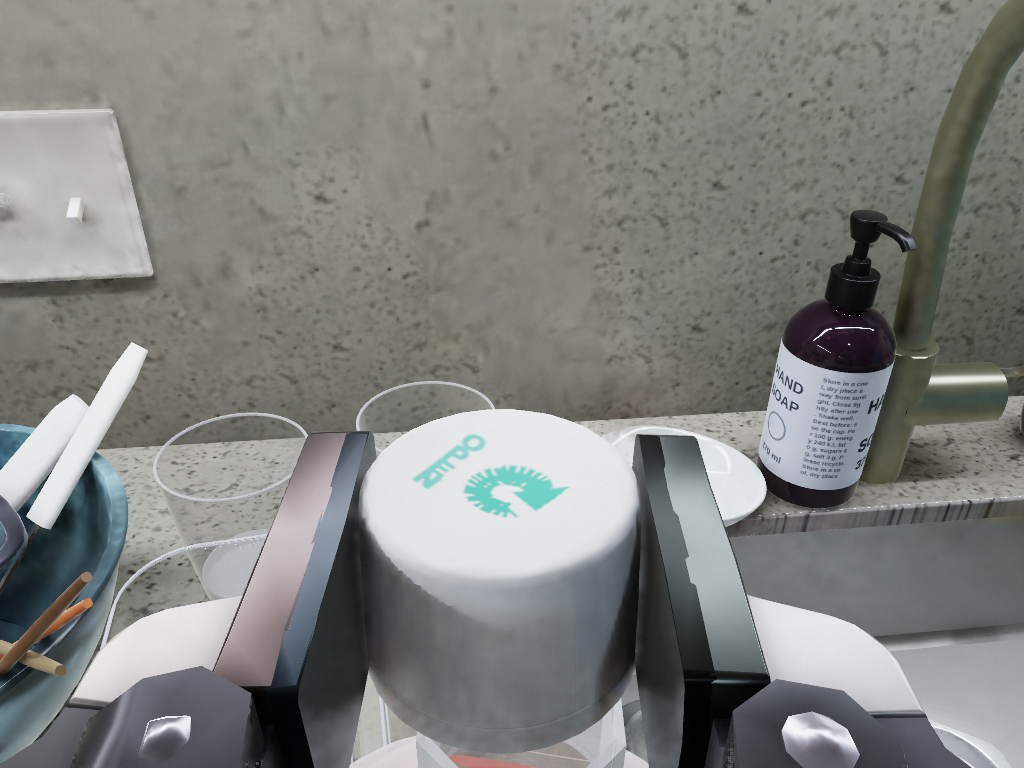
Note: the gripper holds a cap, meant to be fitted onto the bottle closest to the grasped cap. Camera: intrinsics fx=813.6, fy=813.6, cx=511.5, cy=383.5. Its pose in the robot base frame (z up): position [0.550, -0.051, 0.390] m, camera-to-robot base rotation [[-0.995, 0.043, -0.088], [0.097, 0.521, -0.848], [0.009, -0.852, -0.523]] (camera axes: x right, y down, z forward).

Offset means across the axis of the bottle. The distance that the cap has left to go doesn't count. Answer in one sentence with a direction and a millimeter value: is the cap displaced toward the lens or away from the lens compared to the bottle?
It is displaced 1.9 mm away from the lens.

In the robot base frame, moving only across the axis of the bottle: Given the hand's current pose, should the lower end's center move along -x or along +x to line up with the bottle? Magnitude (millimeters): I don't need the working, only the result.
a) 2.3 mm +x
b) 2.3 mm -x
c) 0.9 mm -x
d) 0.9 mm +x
b

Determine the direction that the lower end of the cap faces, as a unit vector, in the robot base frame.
[-0.01, 0.01, -1.00]

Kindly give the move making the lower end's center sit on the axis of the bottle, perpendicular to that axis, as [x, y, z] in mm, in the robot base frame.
[-2.3, 2.2, 0.0]

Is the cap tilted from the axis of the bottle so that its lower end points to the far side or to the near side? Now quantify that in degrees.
0°

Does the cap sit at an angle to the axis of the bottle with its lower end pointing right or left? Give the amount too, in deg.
right, 1°
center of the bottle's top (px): [521, 706]
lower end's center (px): [501, 633]
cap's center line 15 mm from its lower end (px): [500, 539]
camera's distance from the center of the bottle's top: 11.0 cm
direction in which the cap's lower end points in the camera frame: [0.00, 0.86, 0.52]

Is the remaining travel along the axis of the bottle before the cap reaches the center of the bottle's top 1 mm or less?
no
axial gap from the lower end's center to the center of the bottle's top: 10.9 mm
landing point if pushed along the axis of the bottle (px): [501, 692]
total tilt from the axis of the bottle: 1°
